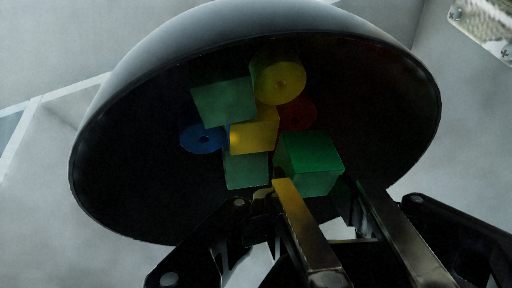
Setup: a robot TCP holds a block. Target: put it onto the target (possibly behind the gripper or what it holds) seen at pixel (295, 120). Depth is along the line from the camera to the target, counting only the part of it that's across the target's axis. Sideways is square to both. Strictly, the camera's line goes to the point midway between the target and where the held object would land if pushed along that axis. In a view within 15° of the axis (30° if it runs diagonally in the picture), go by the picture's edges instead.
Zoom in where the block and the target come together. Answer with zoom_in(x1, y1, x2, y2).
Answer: zoom_in(210, 80, 350, 220)
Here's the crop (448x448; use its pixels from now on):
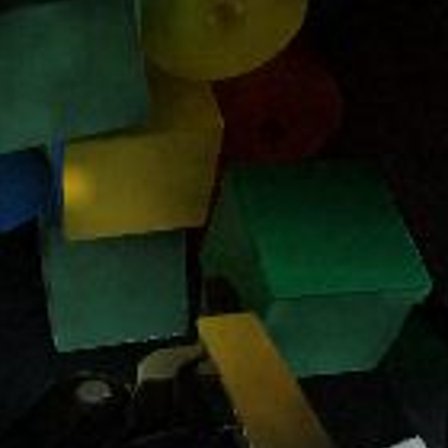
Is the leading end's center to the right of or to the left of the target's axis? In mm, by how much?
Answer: 4 mm left
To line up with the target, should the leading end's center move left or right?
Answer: Right
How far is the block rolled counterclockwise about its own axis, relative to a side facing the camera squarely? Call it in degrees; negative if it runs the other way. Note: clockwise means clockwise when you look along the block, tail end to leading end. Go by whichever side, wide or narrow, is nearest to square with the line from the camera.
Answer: -27.3
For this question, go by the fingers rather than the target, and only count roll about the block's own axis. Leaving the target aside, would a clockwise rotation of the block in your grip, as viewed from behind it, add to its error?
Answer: Yes
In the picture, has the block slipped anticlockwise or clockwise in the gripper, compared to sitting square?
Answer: clockwise
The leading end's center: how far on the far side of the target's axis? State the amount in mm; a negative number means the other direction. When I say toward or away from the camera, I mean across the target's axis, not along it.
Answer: +6
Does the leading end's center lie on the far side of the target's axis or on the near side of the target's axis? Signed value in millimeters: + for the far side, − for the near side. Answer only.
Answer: +6
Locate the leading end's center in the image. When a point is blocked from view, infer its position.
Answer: (281, 209)
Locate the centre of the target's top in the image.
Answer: (272, 130)
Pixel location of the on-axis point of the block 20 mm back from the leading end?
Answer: (309, 287)
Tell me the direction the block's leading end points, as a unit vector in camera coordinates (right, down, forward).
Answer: [-0.18, -0.77, 0.61]
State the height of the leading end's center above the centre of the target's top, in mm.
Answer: 16
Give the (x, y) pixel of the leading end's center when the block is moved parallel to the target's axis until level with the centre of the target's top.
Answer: (260, 153)
